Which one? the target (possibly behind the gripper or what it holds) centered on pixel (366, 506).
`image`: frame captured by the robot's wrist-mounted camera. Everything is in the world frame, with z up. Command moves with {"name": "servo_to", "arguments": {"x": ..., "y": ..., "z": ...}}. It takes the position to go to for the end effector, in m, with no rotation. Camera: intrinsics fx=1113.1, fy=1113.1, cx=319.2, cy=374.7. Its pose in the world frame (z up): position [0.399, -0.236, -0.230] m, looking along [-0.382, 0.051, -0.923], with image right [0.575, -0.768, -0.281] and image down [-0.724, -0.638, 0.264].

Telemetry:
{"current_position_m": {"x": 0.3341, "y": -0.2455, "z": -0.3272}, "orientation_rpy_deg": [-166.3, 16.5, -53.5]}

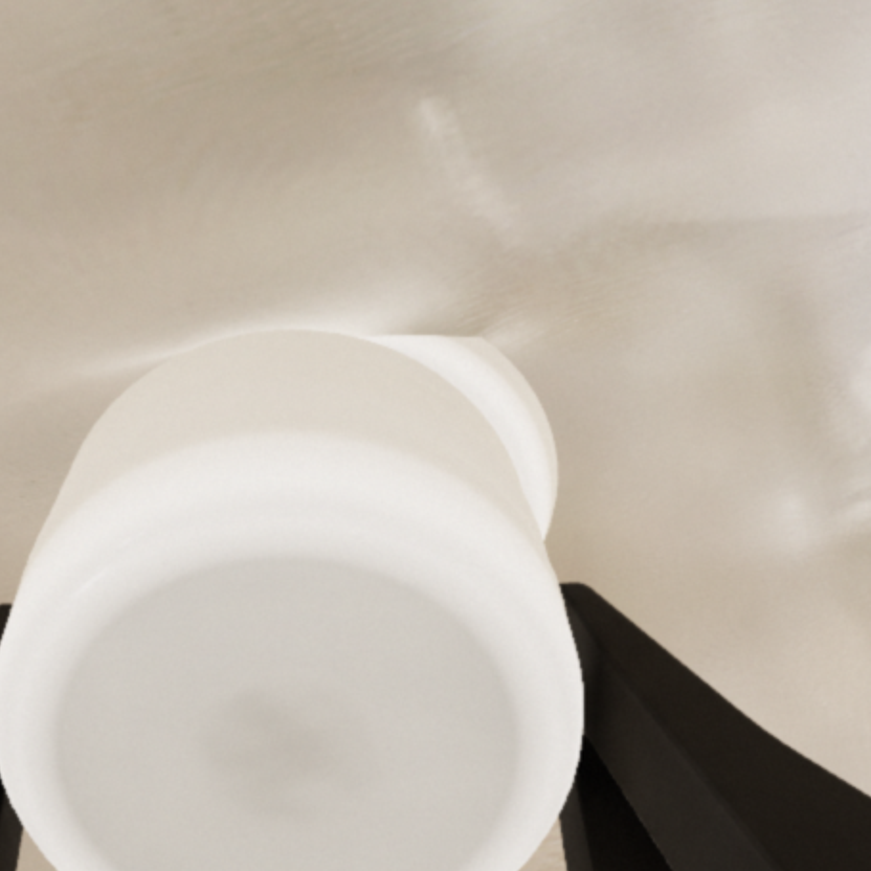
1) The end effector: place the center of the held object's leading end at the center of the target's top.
{"name": "servo_to", "arguments": {"x": 0.3249, "y": -0.2509, "z": -0.3669}}
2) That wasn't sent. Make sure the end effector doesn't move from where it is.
{"name": "servo_to", "arguments": {"x": 0.3341, "y": -0.2455, "z": -0.3272}}
